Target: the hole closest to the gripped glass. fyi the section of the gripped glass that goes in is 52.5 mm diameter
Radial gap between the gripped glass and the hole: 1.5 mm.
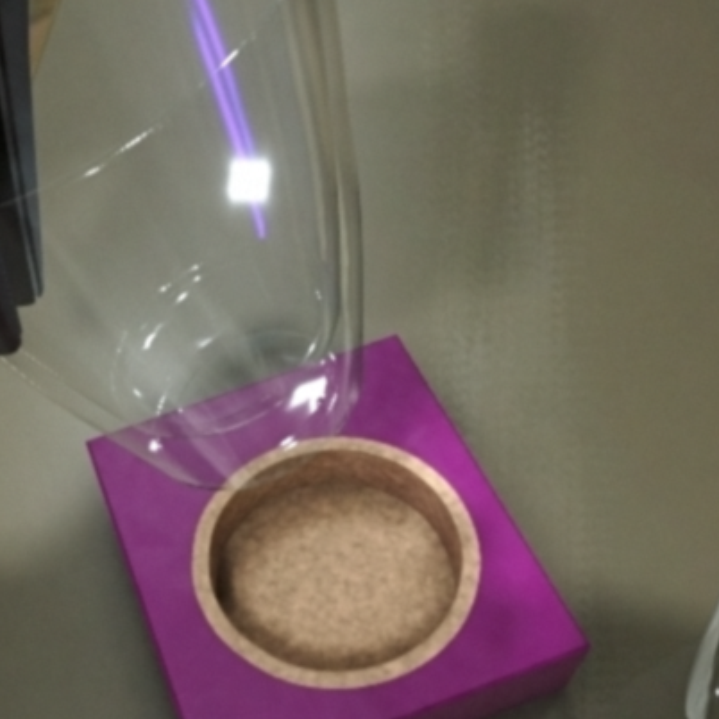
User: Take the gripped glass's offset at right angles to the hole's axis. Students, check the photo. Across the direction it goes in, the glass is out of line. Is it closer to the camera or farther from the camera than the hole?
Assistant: Farther

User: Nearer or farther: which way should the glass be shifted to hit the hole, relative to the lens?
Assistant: Nearer

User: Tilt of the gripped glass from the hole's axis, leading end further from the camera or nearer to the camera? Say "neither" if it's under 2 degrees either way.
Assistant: nearer

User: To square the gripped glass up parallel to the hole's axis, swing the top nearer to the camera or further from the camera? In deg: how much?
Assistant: 4 degrees nearer

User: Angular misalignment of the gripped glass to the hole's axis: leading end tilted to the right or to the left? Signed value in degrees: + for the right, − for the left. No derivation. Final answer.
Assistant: 17

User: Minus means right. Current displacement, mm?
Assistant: 14 mm

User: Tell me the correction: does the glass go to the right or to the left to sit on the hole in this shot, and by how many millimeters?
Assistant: To the right, 14 millimeters

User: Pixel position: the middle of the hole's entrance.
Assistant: (333, 552)

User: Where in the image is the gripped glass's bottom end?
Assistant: (255, 397)

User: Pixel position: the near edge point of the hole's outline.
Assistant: (343, 671)

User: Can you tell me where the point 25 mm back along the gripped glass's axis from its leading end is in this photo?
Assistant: (202, 307)

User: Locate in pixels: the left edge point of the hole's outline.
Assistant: (207, 560)

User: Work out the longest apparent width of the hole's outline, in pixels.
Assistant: 254

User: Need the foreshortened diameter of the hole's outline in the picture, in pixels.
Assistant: 221

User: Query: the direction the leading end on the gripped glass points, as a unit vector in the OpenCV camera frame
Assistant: [0.38, 0.50, 0.78]

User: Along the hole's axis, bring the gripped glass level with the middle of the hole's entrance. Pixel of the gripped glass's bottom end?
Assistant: (266, 488)
